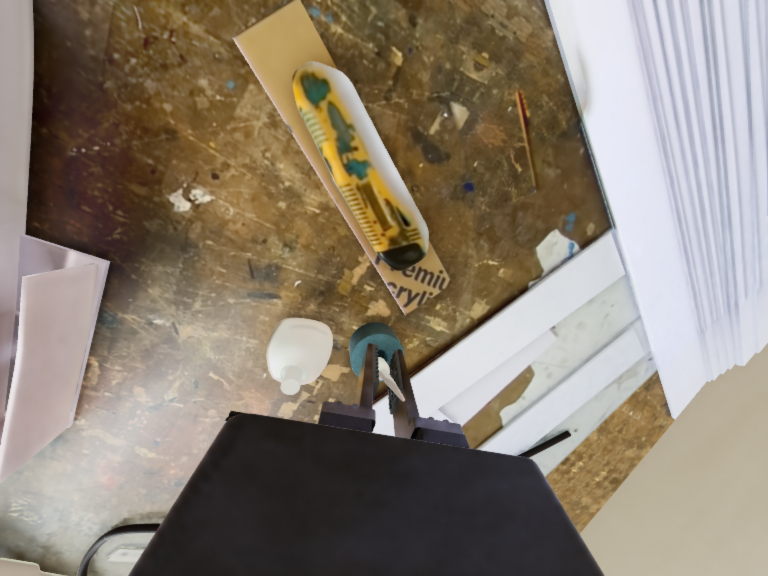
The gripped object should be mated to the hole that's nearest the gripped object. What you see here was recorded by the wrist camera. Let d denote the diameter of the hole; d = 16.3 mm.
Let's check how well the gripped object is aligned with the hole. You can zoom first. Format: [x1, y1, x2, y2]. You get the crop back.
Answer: [330, 330, 440, 440]
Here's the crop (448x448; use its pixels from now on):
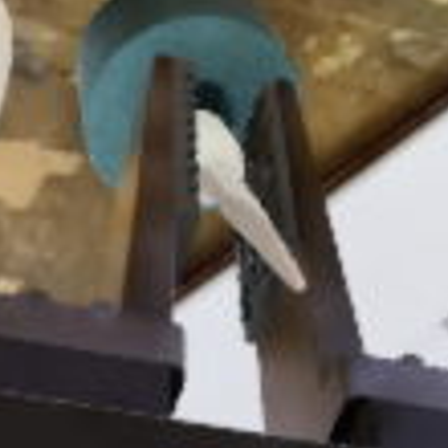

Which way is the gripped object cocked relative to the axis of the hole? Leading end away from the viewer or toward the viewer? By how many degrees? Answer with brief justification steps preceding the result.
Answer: Leading end at (193, 148)
50 mm back along its center line: (248, 220)
If it were straight, that would be at (250, 338)
The difference has a component of 96.9 px toward the viewer
At about 5.83 px/mm, that's 96.9 / 5.83 = 16.6 mm
Its back end leans asin(16.6 / 50) = 19° that way, so its leading end points away from the viewer
Final answer: Away, 19°

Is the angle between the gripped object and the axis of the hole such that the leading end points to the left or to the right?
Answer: Left
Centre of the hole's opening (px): (196, 117)
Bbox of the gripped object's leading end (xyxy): [156, 109, 230, 187]
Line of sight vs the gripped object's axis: 15°
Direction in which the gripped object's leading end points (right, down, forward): [-0.18, 0.09, 0.98]
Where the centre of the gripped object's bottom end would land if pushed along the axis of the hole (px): (184, 118)
